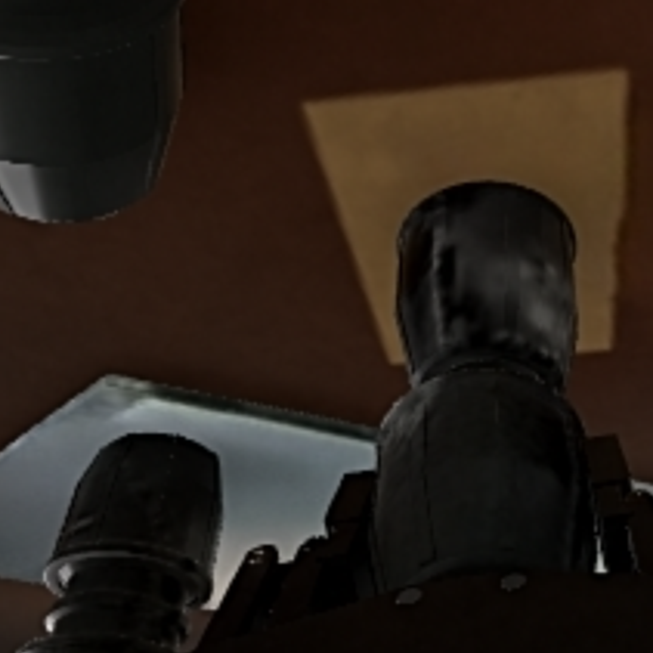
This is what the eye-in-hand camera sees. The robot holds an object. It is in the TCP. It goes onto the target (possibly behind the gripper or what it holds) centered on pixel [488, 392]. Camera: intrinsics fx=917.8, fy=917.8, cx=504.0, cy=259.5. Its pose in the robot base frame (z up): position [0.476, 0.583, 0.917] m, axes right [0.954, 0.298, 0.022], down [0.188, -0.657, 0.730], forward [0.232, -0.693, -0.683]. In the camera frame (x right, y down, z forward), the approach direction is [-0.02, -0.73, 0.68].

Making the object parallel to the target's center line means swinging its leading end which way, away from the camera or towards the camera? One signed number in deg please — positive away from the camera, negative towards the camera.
-18.1
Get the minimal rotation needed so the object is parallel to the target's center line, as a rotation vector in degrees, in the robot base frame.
[18, 4, 0]
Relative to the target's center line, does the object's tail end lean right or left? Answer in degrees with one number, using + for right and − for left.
0.9
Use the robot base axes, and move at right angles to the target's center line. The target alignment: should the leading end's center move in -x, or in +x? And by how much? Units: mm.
0.3 mm +x
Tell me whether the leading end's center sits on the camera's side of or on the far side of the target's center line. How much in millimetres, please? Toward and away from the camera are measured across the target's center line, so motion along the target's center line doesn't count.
3.9 mm to the far side
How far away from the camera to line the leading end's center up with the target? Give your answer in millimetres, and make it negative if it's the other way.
-3.9
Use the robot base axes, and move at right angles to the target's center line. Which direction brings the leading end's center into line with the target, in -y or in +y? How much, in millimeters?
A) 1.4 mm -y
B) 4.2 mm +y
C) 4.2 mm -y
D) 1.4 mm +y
B
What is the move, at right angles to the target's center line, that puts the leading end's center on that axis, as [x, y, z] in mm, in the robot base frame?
[0.3, 4.2, 0.0]
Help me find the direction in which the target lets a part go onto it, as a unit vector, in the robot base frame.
[0.00, 0.00, -1.00]
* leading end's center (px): [482, 454]
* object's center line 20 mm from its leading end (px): [484, 520]
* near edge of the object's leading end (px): [480, 366]
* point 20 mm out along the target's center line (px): [489, 471]
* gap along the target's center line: 13.5 mm
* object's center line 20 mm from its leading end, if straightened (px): [483, 539]
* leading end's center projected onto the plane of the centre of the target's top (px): [482, 402]
